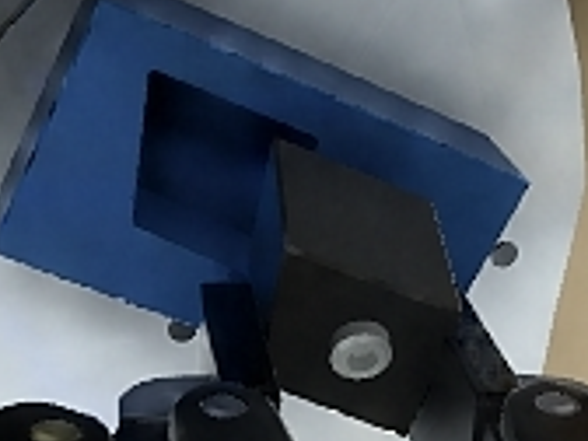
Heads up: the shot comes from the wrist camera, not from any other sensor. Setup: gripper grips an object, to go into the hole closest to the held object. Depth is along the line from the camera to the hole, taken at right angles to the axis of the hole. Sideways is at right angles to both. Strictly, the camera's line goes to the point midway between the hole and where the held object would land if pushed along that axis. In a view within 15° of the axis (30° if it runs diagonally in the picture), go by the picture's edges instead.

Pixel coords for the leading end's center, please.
(333, 235)

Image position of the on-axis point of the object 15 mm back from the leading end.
(344, 302)

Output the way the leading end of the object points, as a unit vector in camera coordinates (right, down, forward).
[0.03, -0.56, 0.83]

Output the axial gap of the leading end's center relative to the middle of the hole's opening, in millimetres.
4.3 mm

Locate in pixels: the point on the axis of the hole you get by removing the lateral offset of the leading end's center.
(223, 196)

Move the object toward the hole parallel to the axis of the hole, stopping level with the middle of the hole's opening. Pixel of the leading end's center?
(327, 222)

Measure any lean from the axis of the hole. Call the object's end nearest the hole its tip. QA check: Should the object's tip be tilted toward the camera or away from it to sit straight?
The tip should be tilted 10° away from the camera.

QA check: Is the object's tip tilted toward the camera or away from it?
The tip is tilted 10° toward the camera.

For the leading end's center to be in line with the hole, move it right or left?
left

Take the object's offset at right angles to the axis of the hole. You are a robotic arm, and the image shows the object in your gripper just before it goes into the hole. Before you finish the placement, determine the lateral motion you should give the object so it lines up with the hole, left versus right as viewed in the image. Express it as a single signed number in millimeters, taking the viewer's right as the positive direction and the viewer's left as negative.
-12.8 mm

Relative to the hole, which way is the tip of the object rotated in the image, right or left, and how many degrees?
Right, 10 degrees

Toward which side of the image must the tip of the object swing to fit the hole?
Left

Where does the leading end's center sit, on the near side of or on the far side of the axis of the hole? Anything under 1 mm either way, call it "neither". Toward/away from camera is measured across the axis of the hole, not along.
far side

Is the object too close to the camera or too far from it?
Too far
